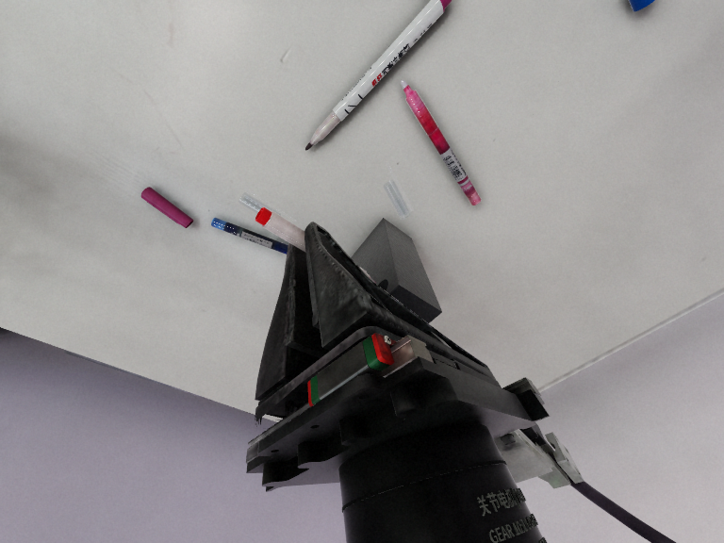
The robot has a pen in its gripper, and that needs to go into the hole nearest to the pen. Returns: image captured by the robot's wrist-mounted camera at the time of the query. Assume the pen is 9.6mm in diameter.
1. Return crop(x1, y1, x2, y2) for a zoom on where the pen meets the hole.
crop(330, 240, 430, 340)
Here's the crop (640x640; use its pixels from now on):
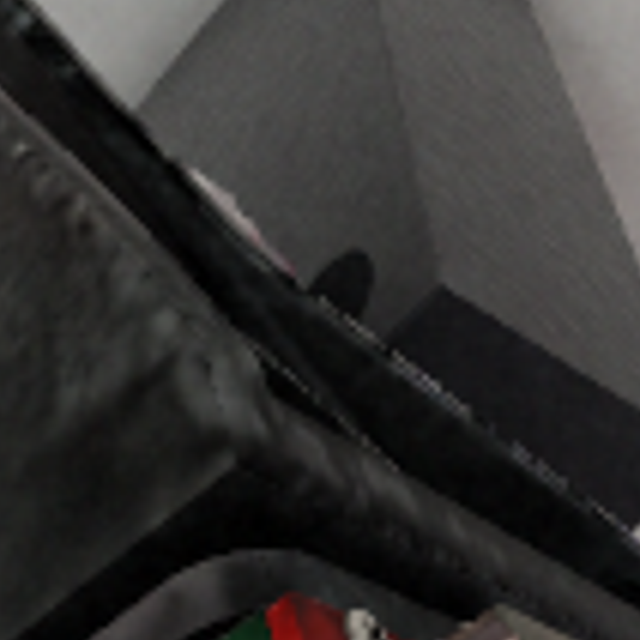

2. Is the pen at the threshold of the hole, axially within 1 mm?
no

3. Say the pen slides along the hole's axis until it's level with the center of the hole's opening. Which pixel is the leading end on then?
(329, 310)

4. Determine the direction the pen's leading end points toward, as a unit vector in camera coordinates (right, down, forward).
[0.69, 0.44, 0.57]

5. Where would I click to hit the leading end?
(286, 285)

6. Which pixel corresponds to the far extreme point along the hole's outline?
(300, 298)

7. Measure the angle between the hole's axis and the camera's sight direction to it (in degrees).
65°

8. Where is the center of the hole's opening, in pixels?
(326, 313)
